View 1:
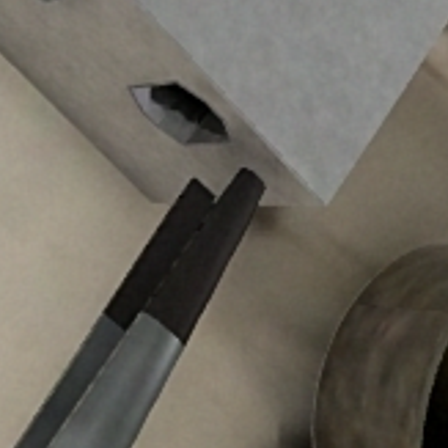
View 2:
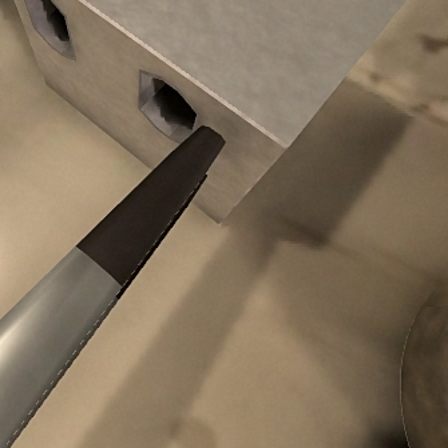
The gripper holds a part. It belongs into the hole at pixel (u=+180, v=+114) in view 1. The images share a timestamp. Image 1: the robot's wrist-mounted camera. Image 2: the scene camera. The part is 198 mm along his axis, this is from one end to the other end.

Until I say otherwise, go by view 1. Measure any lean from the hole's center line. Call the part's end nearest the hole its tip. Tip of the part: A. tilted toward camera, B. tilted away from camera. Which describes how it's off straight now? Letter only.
B
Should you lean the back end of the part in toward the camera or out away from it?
away
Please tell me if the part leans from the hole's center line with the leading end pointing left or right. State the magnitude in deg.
left, 5°
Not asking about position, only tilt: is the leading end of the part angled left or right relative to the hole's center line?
left
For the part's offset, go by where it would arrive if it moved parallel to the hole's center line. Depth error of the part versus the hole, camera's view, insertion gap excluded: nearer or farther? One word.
farther
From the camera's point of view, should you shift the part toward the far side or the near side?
The near side
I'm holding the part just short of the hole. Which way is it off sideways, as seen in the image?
Right.
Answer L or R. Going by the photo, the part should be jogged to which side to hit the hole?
L
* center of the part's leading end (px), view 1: (228, 182)
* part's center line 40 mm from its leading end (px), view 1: (111, 384)
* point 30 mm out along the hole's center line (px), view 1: (75, 255)
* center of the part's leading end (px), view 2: (204, 153)
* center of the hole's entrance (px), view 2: (166, 111)
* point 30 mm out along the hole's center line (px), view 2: (64, 216)
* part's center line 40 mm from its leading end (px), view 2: (53, 327)
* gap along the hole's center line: 4.0 mm
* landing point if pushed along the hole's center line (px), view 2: (217, 139)
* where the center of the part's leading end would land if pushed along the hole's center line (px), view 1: (241, 164)
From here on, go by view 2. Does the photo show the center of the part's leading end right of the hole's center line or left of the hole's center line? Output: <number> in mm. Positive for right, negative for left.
11.3
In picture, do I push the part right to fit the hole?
No
